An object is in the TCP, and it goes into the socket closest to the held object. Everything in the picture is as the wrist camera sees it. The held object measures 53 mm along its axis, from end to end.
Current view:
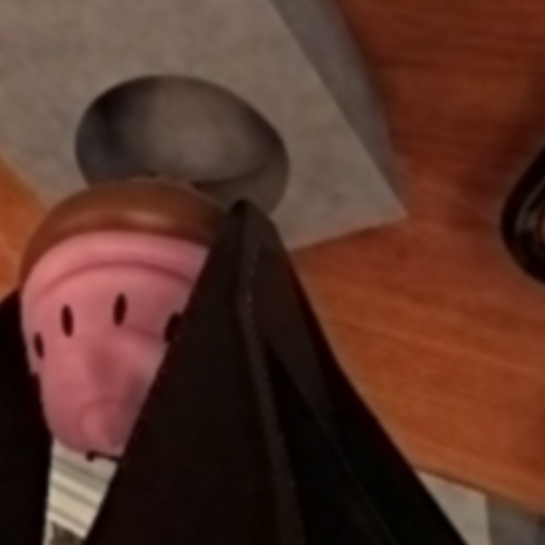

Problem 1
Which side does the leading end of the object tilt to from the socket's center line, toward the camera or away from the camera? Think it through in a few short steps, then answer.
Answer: If it were straight, the object would be seen about 49° from end-on
It's seen about 39° from end-on
Its back end leans 49 - 39 = 10° toward the camera, so its leading end points away from the camera
Answer: away
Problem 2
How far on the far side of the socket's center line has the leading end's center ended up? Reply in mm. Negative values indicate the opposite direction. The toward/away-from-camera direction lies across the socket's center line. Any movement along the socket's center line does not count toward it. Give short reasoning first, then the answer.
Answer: Leading end at [164, 222], socket at [178, 166]
Gap along the axis ≈ 13.5 mm
Pushed straight in, it lands at [173, 182]
Its miss has a component of 16.7 px away from the camera
Scale that way ≈ 2.88 px/mm
Offset = 16.7 / 2.88 = 5.8 mm
Answer: +5.8
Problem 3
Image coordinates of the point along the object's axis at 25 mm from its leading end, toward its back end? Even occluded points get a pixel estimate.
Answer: [145, 303]
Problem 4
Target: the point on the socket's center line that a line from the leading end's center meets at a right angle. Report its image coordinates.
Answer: [168, 205]
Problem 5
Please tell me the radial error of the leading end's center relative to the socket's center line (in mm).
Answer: 5.8 mm
